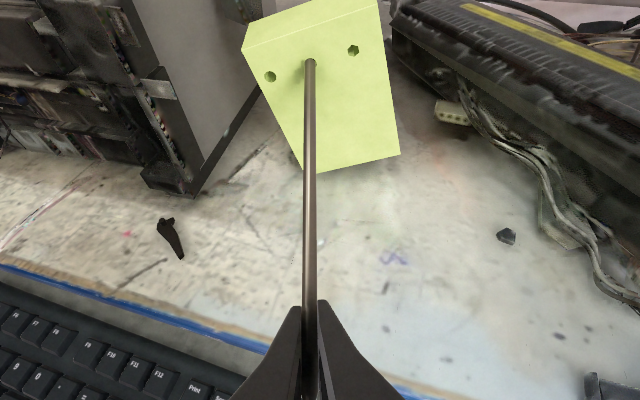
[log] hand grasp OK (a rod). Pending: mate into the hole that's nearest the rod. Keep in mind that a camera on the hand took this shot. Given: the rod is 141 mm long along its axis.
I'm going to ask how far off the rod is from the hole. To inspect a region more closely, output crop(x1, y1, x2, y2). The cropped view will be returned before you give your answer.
crop(260, 10, 360, 110)
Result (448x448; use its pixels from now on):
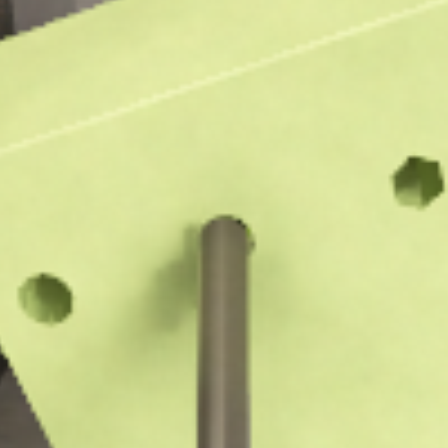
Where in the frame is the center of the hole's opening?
[226, 243]
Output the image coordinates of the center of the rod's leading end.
[223, 238]
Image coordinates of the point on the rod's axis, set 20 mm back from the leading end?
[223, 389]
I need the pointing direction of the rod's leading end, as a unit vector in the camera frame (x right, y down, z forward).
[-0.01, -0.94, 0.35]
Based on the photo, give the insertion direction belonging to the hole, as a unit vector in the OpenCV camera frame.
[-0.01, -0.78, 0.63]
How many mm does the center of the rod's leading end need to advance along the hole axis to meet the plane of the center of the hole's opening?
2.1 mm
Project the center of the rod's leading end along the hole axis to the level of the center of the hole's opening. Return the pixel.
[223, 228]
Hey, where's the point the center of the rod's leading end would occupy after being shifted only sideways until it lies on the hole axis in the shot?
[225, 253]
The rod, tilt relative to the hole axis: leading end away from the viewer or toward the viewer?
toward
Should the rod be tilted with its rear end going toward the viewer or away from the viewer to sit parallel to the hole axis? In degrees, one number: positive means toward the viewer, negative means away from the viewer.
+18
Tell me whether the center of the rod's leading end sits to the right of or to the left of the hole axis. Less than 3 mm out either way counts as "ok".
ok
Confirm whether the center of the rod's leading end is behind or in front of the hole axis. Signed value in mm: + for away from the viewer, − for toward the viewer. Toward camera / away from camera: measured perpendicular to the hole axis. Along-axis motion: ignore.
-1.7
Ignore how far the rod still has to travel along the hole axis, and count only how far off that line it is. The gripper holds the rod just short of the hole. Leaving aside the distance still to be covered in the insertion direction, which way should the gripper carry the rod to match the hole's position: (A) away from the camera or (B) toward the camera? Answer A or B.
A
